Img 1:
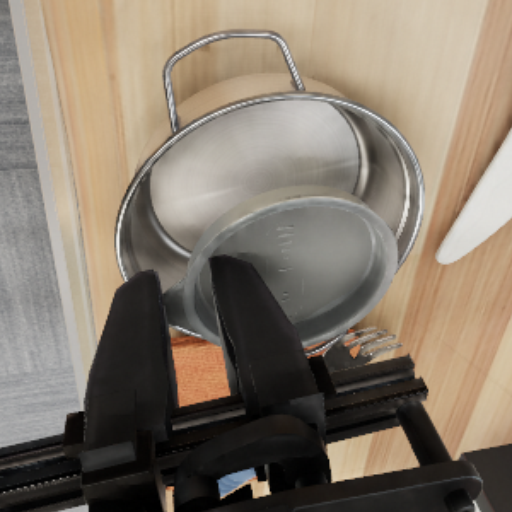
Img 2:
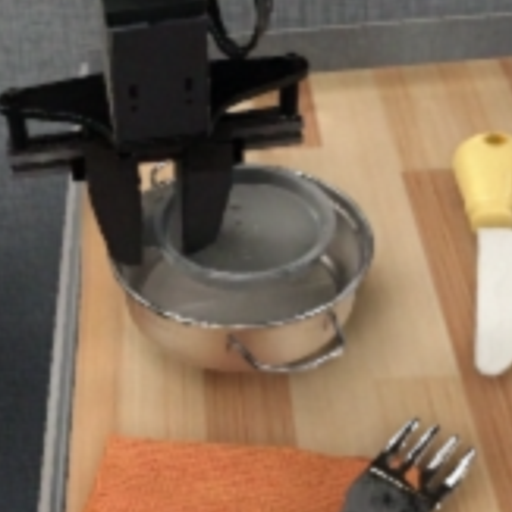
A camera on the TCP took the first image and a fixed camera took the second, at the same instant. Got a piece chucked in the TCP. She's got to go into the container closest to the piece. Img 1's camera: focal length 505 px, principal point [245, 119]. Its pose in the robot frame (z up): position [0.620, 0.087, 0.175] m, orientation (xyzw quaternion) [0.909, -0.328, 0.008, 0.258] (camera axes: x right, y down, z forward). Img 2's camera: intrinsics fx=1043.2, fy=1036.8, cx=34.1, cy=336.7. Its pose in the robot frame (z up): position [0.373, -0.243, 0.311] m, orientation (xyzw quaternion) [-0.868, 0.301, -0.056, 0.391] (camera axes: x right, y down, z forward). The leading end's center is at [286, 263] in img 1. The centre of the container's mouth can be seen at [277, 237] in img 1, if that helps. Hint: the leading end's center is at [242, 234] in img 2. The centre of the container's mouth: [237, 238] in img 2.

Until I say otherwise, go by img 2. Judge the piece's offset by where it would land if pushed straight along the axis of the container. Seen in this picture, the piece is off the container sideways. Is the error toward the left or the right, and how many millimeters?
Toward the right, 2 mm

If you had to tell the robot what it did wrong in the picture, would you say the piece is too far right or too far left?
I'd say it's too far right.

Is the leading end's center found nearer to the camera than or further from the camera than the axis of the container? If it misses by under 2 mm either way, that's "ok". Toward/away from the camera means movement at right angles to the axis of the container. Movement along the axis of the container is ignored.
nearer

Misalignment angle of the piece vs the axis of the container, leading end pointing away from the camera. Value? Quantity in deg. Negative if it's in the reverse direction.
3

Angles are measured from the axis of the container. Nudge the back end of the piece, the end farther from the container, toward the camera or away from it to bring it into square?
Away from it
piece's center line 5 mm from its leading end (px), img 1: [290, 276]
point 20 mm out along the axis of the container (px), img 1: [295, 285]
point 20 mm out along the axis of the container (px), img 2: [237, 195]
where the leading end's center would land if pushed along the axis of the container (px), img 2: [242, 247]
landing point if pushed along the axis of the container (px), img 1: [281, 249]
